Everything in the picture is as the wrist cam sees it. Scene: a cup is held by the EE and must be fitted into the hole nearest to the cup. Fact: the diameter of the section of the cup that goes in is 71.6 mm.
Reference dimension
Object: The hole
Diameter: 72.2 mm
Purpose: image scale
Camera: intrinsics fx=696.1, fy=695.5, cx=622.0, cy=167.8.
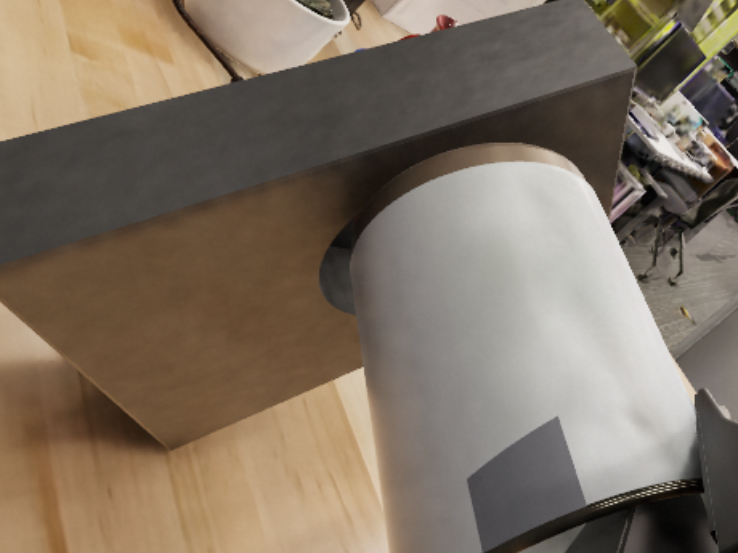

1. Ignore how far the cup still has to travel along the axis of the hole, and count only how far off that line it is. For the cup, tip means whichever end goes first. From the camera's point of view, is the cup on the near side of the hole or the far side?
The near side.
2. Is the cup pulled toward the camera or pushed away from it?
pulled
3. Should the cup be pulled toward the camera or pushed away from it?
pushed
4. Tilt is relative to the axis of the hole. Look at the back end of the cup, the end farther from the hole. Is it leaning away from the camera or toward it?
Toward it
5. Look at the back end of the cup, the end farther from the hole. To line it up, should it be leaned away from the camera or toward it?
Away
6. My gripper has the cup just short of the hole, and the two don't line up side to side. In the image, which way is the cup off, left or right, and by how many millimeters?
Right, 12.8 mm
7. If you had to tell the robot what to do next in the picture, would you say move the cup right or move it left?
I'd say move it left.
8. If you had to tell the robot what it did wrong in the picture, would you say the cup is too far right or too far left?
I'd say it's too far right.
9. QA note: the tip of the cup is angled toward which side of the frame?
Right
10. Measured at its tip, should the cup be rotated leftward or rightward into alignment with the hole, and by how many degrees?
Leftward, 9°
